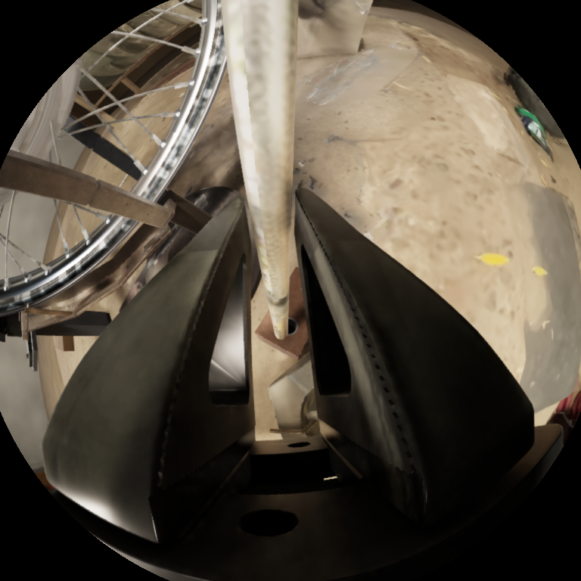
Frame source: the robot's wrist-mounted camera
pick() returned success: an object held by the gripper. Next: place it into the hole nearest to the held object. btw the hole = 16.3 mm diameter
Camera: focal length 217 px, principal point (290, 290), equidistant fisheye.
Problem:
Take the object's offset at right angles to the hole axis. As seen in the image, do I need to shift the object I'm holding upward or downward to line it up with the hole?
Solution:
upward

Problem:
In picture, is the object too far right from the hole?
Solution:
No

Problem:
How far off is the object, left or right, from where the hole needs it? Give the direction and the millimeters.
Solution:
7 mm left

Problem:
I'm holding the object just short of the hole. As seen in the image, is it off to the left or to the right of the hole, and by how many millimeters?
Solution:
To the left, 7 mm
